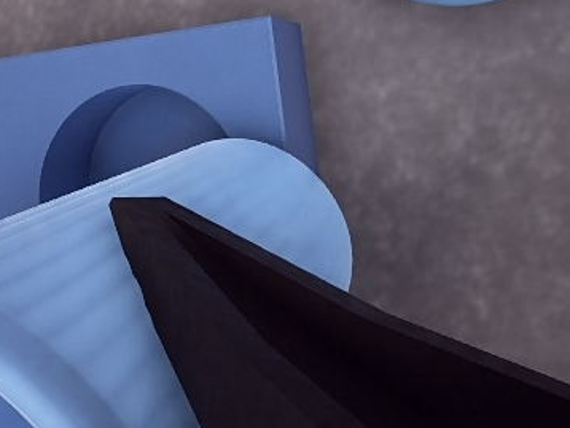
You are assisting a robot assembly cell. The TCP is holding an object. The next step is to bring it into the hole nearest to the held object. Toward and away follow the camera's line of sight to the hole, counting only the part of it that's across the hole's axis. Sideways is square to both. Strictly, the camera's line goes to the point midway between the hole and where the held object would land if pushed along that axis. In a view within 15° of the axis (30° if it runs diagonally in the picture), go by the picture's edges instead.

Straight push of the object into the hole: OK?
Not yet. Swing the object's rear end 8 deg toward the top of the picture and 10 deg toward the viewer, pivoting on its leading end. Move the object 22.5 mm toward the top of the picture and 26.2 mm away from the viewer. Then guide it straight in.
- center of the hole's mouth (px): (138, 199)
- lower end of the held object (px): (248, 241)
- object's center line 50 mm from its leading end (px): (143, 352)
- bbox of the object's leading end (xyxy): [153, 137, 353, 343]
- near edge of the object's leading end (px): (339, 202)
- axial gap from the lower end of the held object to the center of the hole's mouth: 6.4 mm
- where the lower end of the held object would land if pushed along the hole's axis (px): (256, 236)
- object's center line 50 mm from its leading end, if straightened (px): (163, 303)
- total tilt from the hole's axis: 13 deg
